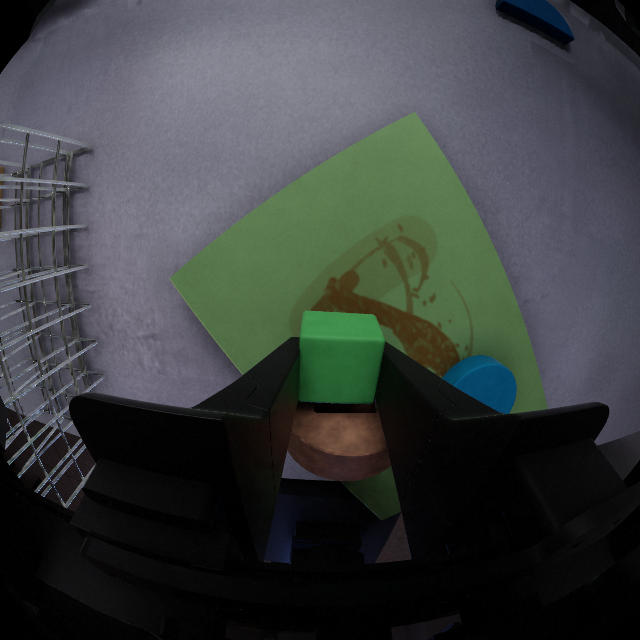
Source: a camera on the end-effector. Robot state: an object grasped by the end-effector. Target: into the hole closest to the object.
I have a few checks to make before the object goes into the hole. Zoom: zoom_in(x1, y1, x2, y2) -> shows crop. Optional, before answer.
zoom_in(240, 230, 450, 440)
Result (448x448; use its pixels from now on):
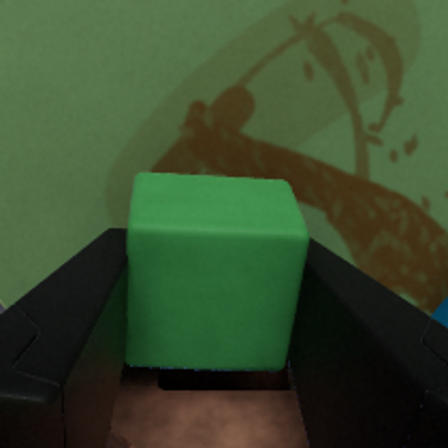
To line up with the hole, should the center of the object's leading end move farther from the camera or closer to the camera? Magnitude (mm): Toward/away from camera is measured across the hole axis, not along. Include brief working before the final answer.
Leading end at [202, 336], hole at [232, 347]
Gap along the axis ≈ 6.2 mm
Pushed straight in, it lands at [200, 358]
Its miss has a component of 14.1 px closer to the camera
Scale that way ≈ 4.01 px/mm
Offset = 14.1 / 4.01 = 3.5 mm
Answer: 3.5 mm farther
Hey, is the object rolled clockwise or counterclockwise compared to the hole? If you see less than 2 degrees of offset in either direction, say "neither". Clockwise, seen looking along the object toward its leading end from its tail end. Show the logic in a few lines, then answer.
Across its leading end, its midline runs from [126, 332] to [277, 338]
Matched to the hole, that would run from [126, 332] to [277, 338]
So it's rolled about 0°
Answer: neither
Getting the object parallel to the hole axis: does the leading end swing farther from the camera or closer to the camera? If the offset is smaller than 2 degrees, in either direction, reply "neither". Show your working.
Leading end at [202, 336]
20 mm back along its center line: [213, 238]
If it were straight, that would be at [209, 250]
The difference has a component of 13.8 px farther from the camera
At about 3.97 px/mm, that's 13.8 / 3.97 = 3.5 mm
Its tail end leans asin(3.5 / 20) = 10° that way, so its leading end points closer to the camera
Answer: farther
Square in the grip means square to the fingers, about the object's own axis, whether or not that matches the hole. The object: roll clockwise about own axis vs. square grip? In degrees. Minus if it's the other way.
1
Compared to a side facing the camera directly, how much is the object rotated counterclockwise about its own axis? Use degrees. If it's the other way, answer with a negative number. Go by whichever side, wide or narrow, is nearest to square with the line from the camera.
6
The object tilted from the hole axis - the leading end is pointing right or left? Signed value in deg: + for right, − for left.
-1
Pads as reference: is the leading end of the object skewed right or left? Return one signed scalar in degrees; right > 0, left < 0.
0
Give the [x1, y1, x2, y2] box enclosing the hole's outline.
[157, 307, 312, 390]
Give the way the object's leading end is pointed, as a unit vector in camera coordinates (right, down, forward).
[-0.06, 0.91, 0.42]
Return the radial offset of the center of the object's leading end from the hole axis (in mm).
6.7
